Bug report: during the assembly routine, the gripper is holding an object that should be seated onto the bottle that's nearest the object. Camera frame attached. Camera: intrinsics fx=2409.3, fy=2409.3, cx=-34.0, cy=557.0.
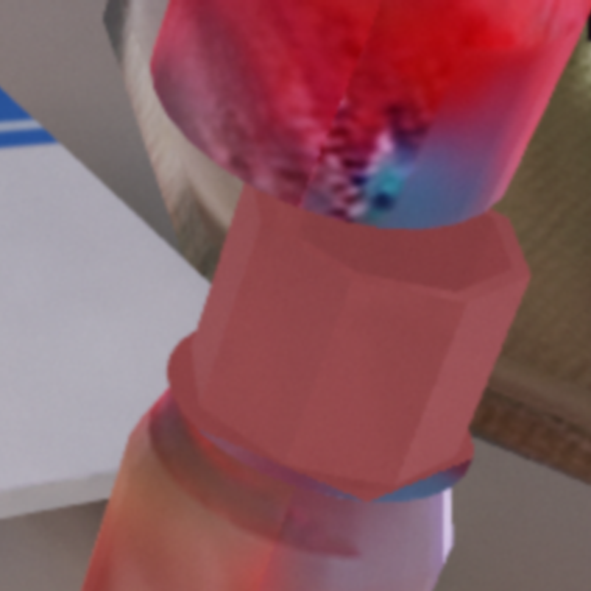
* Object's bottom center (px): (330, 114)
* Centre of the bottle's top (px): (388, 220)
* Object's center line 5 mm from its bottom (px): (353, 59)
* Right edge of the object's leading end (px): (509, 182)
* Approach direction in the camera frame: [-0.22, 0.78, 0.58]
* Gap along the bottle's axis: 8 mm
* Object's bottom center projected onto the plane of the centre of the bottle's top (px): (298, 210)
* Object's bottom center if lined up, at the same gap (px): (423, 126)
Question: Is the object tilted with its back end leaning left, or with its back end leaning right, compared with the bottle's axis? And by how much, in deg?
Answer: 3° right
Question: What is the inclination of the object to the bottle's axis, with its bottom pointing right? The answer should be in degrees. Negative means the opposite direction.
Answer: -3
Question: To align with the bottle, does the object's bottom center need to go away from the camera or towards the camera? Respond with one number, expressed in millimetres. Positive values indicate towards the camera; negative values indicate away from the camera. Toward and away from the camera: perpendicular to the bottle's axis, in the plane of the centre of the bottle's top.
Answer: -3
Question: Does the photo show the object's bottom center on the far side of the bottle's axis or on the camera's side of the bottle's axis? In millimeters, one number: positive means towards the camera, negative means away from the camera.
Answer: 3
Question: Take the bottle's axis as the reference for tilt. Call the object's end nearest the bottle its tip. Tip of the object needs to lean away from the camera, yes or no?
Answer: No
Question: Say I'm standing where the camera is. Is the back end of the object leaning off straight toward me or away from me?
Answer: Toward
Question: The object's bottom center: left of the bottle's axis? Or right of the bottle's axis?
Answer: Left
